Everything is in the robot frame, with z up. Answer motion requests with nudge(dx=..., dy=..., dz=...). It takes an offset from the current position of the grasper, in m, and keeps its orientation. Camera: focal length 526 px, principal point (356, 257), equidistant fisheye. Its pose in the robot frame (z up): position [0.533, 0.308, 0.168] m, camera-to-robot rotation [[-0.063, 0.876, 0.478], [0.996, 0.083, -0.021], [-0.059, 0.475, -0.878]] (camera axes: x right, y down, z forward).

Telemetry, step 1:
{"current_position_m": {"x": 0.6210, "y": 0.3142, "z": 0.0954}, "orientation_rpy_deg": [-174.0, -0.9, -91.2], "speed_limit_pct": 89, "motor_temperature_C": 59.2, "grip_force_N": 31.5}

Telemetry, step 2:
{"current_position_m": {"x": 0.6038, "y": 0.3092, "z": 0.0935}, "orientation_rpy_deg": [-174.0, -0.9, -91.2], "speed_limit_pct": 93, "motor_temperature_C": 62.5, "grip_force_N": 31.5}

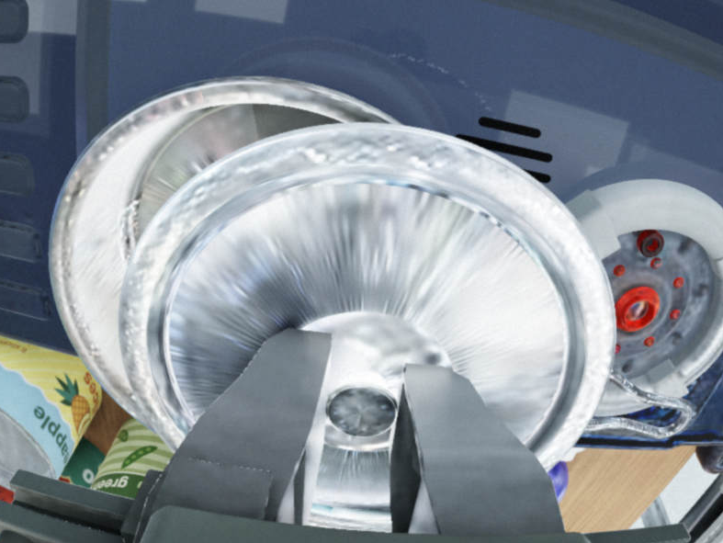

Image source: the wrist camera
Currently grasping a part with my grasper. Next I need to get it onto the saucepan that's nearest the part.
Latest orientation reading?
[-174.0, -0.9, -91.2]

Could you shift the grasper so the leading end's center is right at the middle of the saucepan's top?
nudge(dx=-0.0060, dy=-0.0222, dz=-0.0057)

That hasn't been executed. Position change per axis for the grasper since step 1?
{"x": -0.0172, "y": -0.0050, "z": -0.0019}
